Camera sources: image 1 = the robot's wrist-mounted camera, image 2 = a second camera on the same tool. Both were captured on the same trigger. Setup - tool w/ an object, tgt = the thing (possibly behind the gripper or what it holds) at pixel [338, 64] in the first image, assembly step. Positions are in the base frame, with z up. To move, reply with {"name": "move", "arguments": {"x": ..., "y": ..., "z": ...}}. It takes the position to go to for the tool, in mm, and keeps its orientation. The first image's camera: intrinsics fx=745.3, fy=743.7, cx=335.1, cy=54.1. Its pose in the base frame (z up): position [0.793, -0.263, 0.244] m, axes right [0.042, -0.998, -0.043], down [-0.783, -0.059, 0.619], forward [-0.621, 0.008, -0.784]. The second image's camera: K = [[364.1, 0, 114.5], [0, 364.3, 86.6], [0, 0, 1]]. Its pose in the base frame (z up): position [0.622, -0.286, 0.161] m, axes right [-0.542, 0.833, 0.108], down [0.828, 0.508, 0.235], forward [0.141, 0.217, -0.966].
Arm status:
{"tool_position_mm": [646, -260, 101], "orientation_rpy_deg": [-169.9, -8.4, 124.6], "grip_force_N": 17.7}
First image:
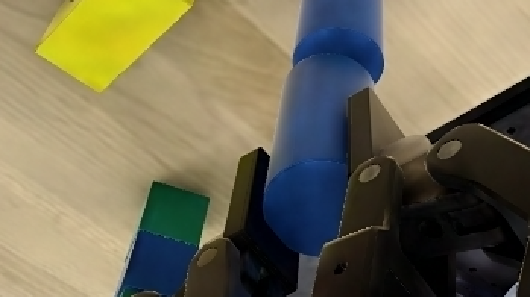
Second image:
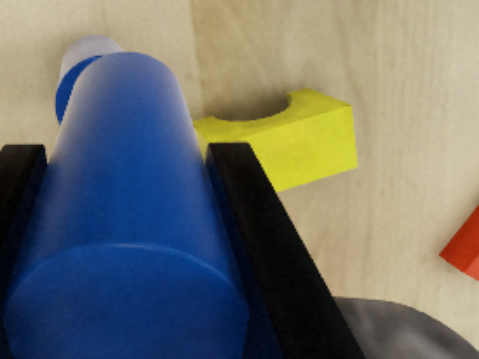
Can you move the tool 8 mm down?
{"name": "move", "arguments": {"x": 646, "y": -260, "z": 93}}
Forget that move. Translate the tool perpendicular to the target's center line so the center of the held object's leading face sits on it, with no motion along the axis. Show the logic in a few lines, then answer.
Now at [646, -260, 101]
Move by [5, -2, 0]
x: 646 + 5 = 651
y: -260 - 2 = -262
z: 101 + 0 = 101
Answer: {"name": "move", "arguments": {"x": 651, "y": -262, "z": 101}}
